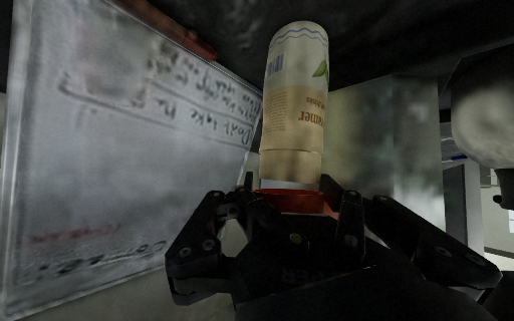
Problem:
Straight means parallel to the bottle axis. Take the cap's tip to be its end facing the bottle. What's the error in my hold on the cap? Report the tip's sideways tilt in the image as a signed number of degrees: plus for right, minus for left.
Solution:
-3.6°
